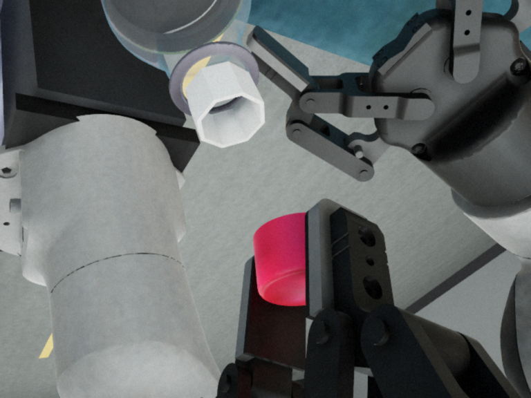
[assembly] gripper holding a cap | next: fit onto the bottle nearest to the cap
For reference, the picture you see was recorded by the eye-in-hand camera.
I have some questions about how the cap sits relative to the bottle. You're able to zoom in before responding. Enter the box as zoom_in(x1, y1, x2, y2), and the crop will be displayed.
zoom_in(90, 30, 420, 360)
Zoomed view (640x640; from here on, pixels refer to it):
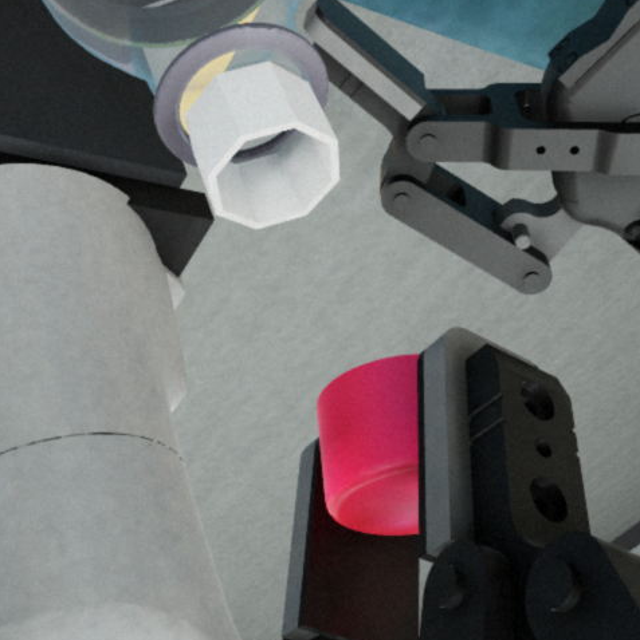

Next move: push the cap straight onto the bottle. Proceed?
No. Tilt the cap's rear end 14 deg to the right, pivoting on its leading end. Shift the cap 4.4 mm to the left and 24.5 mm toward the viewer. Then guide it straight on.

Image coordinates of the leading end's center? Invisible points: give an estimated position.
(402, 400)

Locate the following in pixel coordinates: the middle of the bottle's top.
(275, 178)

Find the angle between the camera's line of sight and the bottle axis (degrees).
47 deg

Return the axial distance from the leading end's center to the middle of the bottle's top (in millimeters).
36.1 mm

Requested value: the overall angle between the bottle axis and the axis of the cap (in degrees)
14 deg
